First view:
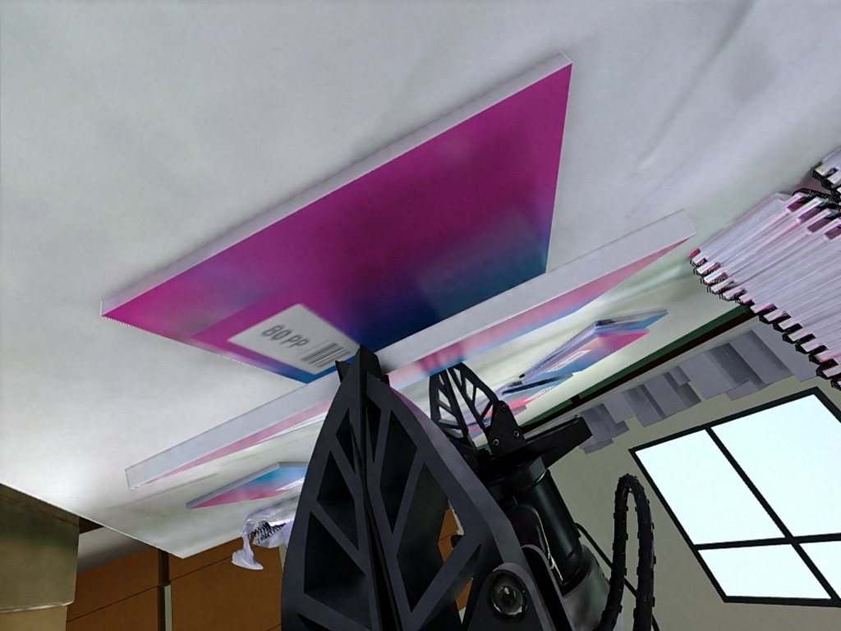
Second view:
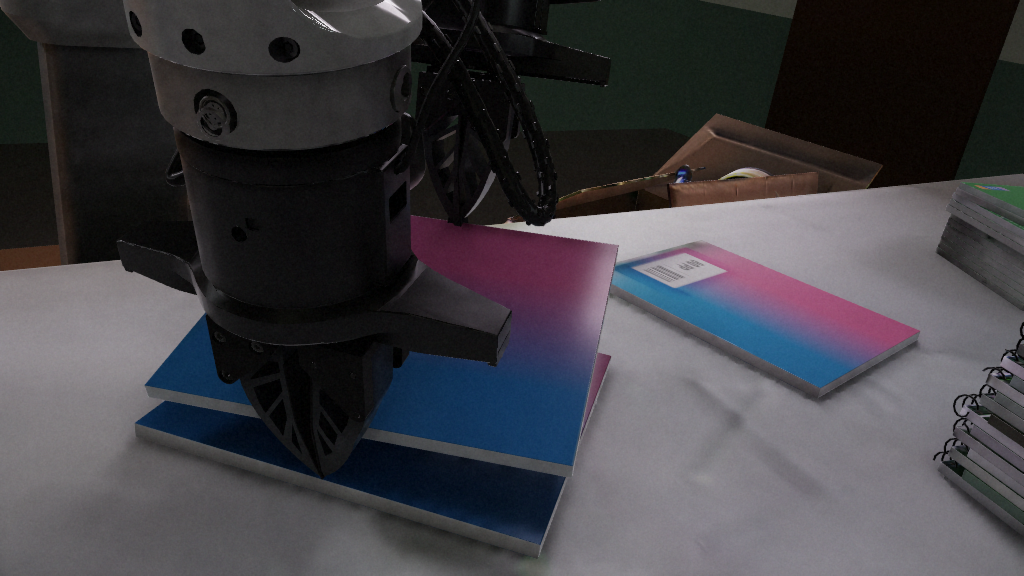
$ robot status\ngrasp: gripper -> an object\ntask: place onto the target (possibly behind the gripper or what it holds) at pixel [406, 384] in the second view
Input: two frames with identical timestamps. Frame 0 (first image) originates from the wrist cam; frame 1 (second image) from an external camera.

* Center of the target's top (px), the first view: [399, 298]
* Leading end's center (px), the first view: [422, 358]
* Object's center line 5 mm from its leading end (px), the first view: [426, 366]
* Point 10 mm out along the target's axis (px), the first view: [405, 312]
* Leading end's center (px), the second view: [410, 317]
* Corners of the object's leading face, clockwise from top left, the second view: [301, 209], [617, 255], [571, 478], [148, 397]
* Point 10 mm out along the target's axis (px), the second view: [407, 368]
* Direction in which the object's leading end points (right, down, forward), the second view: [-0.03, 0.79, 0.61]
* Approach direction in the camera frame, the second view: [-0.13, 0.91, 0.41]
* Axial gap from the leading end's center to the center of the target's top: 40 mm
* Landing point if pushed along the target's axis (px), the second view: [405, 384]
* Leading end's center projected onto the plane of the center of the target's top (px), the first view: [398, 299]
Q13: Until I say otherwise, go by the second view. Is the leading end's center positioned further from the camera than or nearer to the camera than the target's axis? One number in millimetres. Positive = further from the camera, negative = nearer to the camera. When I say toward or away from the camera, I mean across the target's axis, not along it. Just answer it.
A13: 1
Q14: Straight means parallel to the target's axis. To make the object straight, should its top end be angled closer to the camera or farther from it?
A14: It should be angled farther from the camera.
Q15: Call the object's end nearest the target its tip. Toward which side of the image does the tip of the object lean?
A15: Right
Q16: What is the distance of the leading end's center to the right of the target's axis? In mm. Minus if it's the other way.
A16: 0
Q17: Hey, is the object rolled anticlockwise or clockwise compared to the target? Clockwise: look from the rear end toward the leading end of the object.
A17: Anticlockwise
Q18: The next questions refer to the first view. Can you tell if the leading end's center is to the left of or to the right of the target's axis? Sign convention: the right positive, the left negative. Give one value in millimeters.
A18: -1
